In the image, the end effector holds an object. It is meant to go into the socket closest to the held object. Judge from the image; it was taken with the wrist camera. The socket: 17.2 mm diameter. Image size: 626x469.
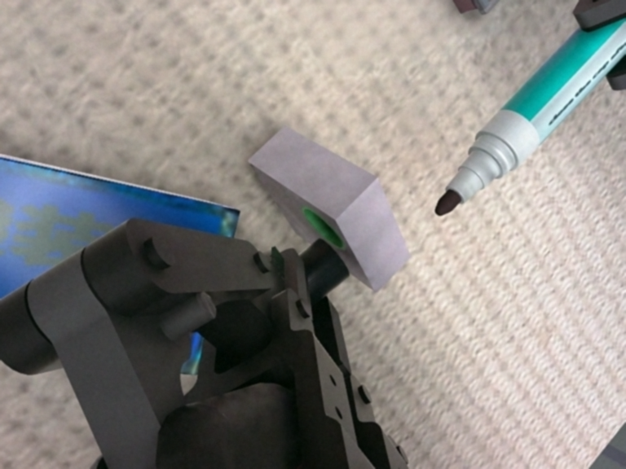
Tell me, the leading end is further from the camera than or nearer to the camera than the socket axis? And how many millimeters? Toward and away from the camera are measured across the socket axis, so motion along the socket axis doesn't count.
2.0 mm further
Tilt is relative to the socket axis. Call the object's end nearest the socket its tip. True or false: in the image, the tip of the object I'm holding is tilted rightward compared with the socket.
True
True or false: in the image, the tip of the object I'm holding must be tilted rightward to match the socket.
False
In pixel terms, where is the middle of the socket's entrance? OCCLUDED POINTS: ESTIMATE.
[323, 228]
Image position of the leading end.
[334, 257]
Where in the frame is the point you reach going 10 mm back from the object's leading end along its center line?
[310, 276]
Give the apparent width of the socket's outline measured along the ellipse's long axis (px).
53
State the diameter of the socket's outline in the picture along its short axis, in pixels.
11
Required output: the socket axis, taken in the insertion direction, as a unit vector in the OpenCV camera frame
[0.69, -0.69, 0.19]
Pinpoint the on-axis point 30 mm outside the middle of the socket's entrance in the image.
[257, 294]
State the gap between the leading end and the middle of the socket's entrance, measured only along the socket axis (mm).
3.7
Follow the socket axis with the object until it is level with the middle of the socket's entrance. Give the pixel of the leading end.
[342, 249]
